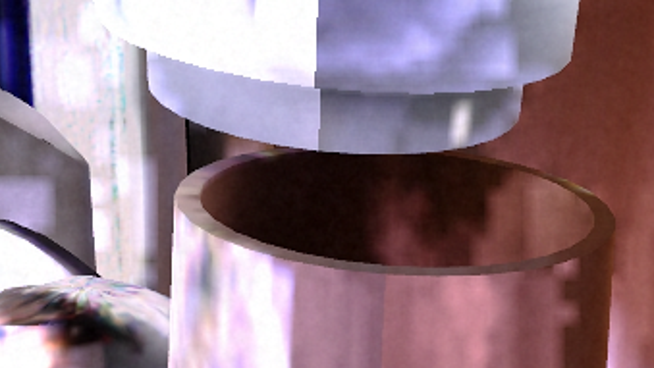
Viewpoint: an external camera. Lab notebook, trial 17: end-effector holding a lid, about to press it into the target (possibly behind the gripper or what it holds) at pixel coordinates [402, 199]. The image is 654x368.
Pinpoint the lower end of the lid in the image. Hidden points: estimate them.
[340, 90]

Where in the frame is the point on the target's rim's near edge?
[405, 267]

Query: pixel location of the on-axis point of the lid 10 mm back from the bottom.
[342, 36]

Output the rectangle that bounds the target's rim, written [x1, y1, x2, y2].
[200, 149, 593, 267]

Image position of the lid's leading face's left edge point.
[150, 73]

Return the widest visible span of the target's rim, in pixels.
393 px

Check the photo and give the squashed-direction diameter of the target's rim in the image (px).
115 px

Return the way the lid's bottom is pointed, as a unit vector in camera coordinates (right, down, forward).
[-0.14, 0.87, 0.47]

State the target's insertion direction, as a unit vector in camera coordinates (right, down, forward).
[-0.11, 0.91, 0.40]

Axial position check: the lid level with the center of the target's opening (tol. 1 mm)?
No

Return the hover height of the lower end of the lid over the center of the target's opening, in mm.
18.1 mm

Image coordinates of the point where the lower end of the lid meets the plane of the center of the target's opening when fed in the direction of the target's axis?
[337, 186]

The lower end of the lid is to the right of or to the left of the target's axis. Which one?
Left

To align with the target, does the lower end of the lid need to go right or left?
Right

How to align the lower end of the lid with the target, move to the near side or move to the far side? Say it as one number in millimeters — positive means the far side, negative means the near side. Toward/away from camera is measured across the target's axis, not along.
-6.1

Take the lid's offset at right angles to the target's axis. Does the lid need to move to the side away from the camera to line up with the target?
No

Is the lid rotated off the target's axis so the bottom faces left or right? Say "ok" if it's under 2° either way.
ok

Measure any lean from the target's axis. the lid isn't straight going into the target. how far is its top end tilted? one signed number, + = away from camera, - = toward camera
-5°

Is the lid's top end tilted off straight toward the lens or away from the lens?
Toward the lens, 5 degrees.
